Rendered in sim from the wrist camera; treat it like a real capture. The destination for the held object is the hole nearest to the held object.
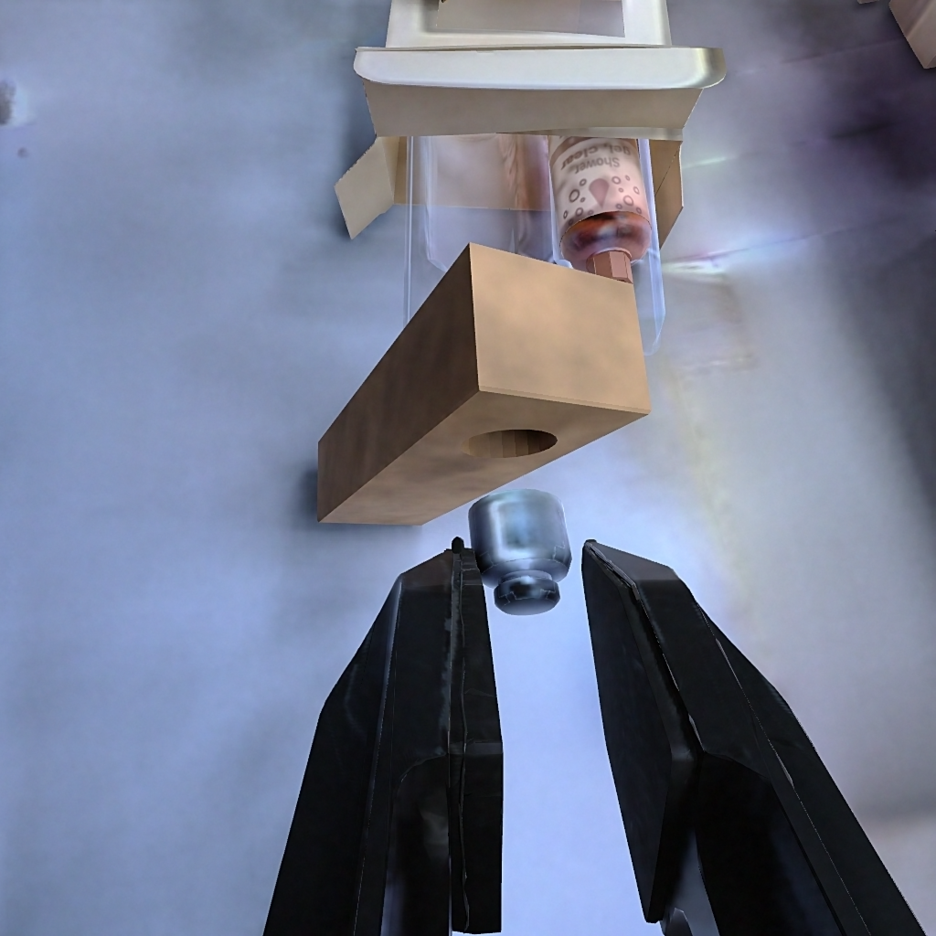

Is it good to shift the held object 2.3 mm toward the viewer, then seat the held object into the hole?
Not yet. Tilt the held object's tail end 3° to the left and 17° away from the viewer, pivoting on its leading end. Then make that move, and guide it straight in.
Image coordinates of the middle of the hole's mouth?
x=508, y=444
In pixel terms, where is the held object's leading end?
x=515, y=511
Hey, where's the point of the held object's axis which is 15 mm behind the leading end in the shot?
x=525, y=588
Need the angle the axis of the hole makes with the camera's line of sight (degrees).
73°
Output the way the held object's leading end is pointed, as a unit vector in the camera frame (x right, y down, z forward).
[-0.07, -0.84, 0.53]
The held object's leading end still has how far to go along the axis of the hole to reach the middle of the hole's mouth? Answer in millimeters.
12.1 mm
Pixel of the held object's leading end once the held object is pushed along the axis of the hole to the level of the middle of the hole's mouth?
x=510, y=448
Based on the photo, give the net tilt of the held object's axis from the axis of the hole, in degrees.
17°
